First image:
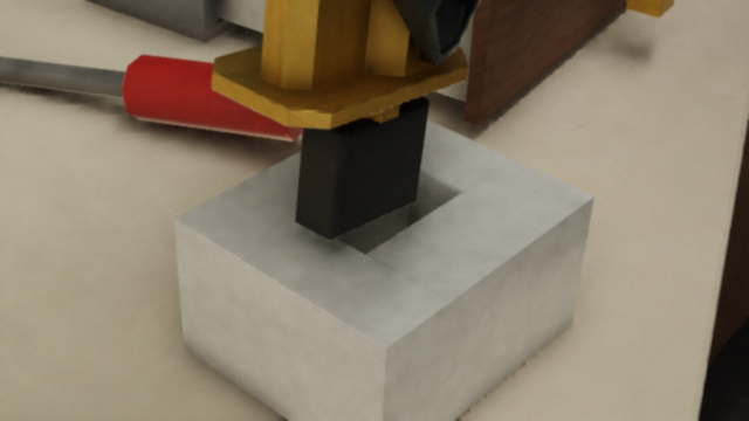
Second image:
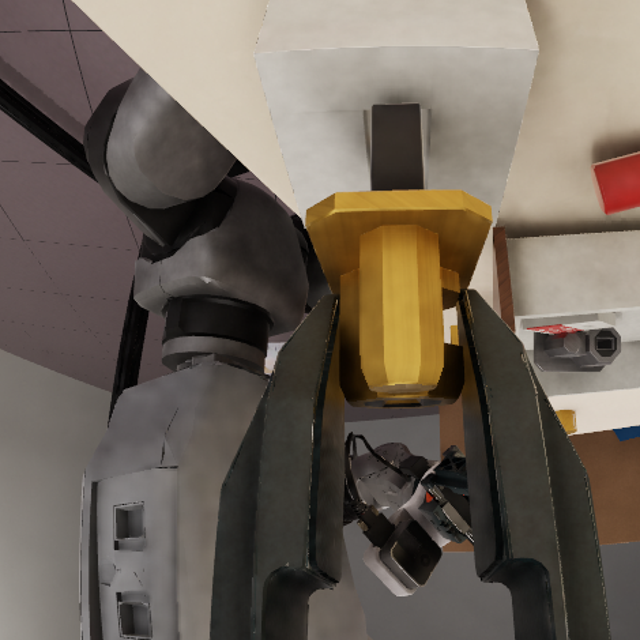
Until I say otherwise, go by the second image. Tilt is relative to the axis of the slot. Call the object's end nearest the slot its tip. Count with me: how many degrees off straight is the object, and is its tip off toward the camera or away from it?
7 degrees, toward the camera.

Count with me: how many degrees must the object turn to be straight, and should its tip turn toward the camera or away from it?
7 degrees, away from the camera.

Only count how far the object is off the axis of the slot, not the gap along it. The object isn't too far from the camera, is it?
No, it isn't.

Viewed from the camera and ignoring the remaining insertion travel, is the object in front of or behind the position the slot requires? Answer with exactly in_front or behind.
in_front

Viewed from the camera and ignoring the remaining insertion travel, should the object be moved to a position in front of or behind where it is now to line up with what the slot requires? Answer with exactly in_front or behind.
behind
